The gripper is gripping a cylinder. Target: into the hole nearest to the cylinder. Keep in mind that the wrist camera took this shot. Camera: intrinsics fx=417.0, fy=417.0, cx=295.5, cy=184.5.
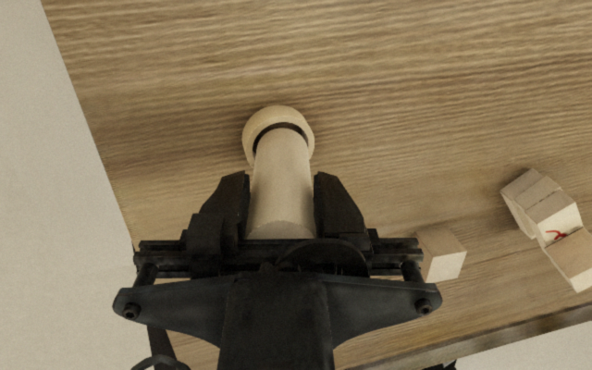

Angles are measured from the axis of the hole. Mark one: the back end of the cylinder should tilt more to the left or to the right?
right

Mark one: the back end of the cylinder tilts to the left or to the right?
left

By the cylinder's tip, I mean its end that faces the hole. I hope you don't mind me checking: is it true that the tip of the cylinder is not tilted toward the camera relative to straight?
Yes
